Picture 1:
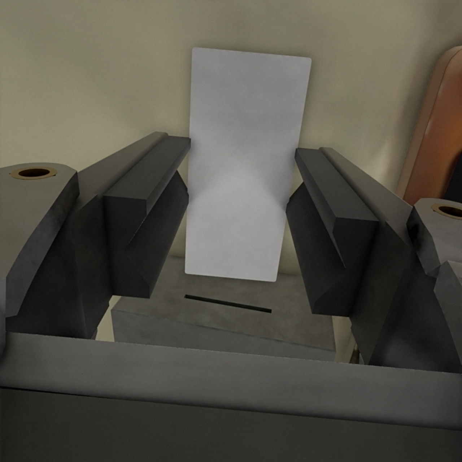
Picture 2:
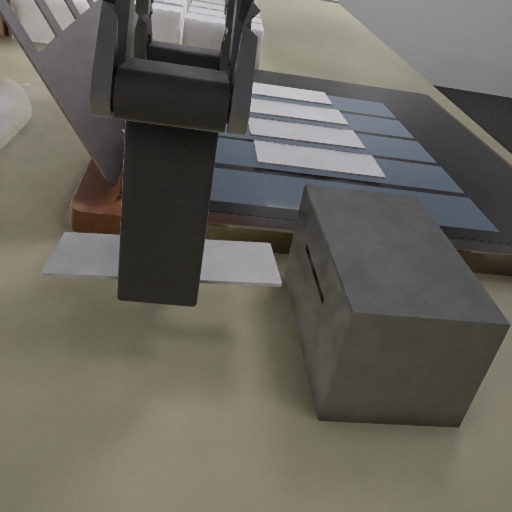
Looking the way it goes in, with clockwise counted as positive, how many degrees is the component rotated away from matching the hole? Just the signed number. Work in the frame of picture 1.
-8
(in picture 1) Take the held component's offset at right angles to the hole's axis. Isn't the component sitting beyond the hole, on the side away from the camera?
No
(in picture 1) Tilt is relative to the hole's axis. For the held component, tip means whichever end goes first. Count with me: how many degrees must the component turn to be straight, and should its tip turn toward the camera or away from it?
3 degrees, away from the camera.
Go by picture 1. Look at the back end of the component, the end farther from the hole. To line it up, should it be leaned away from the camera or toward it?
Toward it
